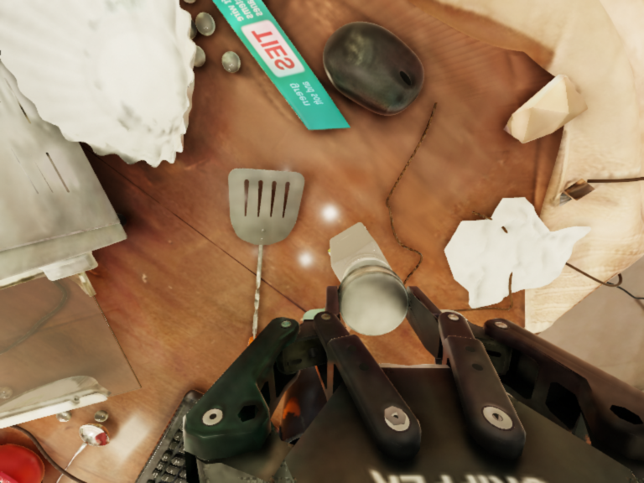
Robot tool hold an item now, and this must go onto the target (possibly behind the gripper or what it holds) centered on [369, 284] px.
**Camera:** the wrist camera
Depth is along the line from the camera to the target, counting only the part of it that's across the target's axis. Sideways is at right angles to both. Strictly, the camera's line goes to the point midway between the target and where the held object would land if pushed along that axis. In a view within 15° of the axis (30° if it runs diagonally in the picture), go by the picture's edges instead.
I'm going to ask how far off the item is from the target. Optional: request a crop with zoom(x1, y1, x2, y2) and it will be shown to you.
zoom(300, 210, 440, 350)
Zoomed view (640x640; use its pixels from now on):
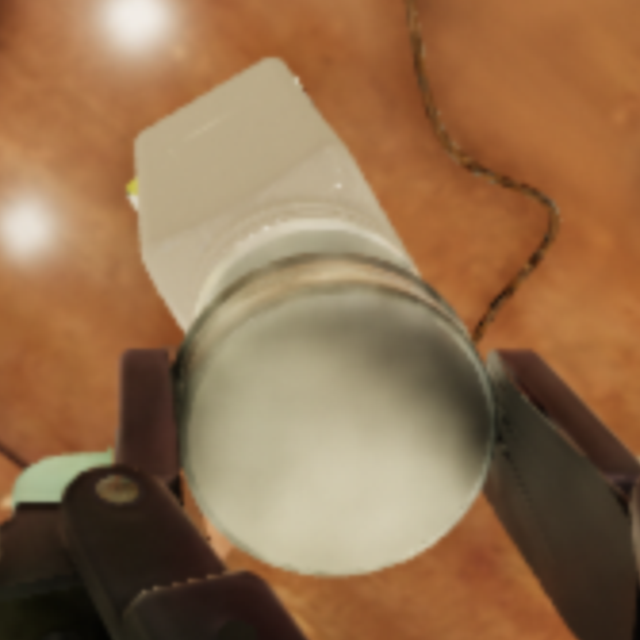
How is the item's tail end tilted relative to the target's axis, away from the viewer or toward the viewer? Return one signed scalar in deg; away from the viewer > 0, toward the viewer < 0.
-2
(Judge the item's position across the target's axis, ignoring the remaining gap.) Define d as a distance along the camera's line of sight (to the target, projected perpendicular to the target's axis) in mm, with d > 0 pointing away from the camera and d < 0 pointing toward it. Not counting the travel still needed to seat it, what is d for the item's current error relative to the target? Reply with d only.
-2.2
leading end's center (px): (323, 399)
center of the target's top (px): (315, 342)
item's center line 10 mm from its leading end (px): (336, 432)
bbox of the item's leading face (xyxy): [167, 249, 479, 539]
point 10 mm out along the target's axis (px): (327, 371)
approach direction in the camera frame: [0.00, -0.26, 0.97]
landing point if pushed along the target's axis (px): (298, 336)
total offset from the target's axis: 3.1 mm
